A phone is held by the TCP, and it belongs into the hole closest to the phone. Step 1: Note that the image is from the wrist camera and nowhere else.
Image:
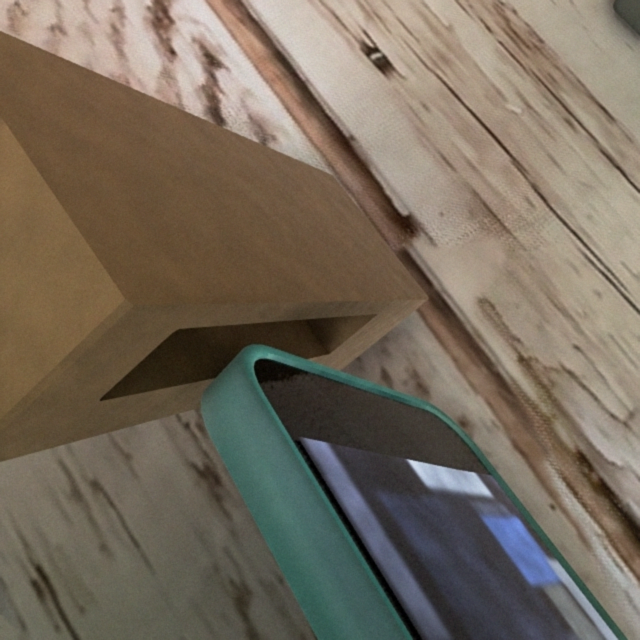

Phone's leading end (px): (338, 392)
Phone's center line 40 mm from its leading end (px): (462, 575)
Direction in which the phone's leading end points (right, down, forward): [-0.48, -0.68, 0.56]
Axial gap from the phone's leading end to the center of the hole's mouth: 11.0 mm
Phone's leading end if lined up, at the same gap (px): (313, 397)
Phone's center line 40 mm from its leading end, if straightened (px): (470, 572)
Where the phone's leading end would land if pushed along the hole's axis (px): (304, 346)
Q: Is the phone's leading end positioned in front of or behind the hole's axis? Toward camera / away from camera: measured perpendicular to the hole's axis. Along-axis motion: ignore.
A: Behind
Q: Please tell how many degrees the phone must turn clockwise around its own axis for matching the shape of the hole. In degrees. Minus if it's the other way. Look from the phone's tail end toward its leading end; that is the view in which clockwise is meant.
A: +1
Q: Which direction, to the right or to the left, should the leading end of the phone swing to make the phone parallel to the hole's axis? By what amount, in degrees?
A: Left, 2°
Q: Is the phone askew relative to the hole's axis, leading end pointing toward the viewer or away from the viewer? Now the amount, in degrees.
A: Away, 22°
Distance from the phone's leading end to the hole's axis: 16.4 mm
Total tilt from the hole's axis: 22°
